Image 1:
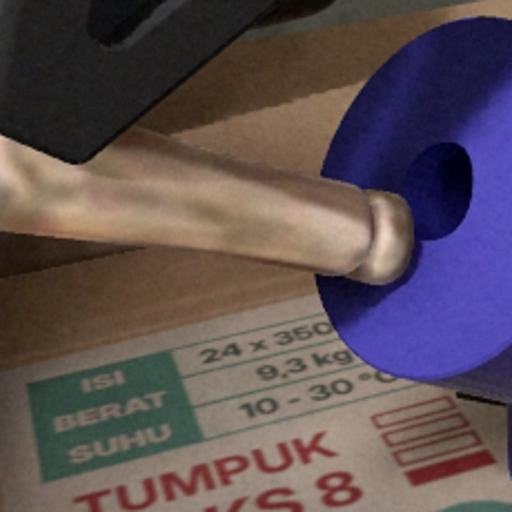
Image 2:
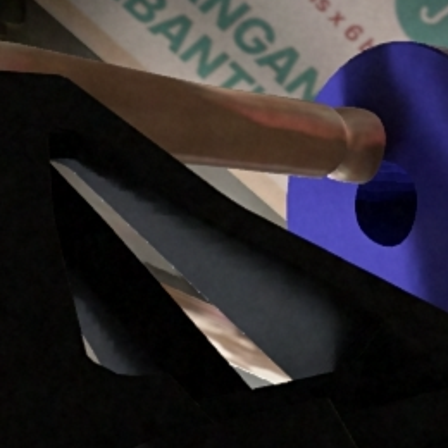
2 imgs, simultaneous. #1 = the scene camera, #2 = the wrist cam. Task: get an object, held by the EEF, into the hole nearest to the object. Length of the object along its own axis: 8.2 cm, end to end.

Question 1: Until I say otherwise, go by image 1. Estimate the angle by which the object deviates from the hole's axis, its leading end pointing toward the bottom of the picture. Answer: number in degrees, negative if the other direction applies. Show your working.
Leading end at [386, 239]
50 mm back along its center line: [122, 184]
If it were straight, that would be at [131, 154]
The difference has a component of 31.1 px toward the bottom of the picture
At about 7.43 px/mm, that's 31.1 / 7.43 = 4.2 mm
Its rear end leans asin(4.2 / 50) = 5° that way, so its leading end points toward the top of the picture
Final answer: -5

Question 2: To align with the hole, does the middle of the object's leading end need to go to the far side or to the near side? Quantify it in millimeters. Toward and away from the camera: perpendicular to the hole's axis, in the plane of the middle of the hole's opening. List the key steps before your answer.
Image 1: leading end at [386, 239], hole at [436, 191]
Image 2: leading end at [361, 146], hole at [384, 203]
Let g be the gap along the axis, d the offset away from image 1's camera, and s the offset downward in image 1
s ≈ 10.1 mm
In image 1 it looks 4.9 mm out along the axis: 0.71 g + 0.71 d - 0.03 s = 4.9
In image 2 it looks 4.5 mm out along the axis: 0.73 g - 0.45 d + 0.51 s = 4.5
Solving: g = 2.2 mm, d = 5.1 mm
Final answer: near side, 5.1 mm
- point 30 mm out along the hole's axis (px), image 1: [299, 138]
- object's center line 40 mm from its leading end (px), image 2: [167, 119]
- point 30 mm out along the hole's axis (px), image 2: [250, 200]
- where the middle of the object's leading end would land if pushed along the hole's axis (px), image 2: [370, 146]
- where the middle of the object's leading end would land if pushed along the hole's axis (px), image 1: [395, 242]
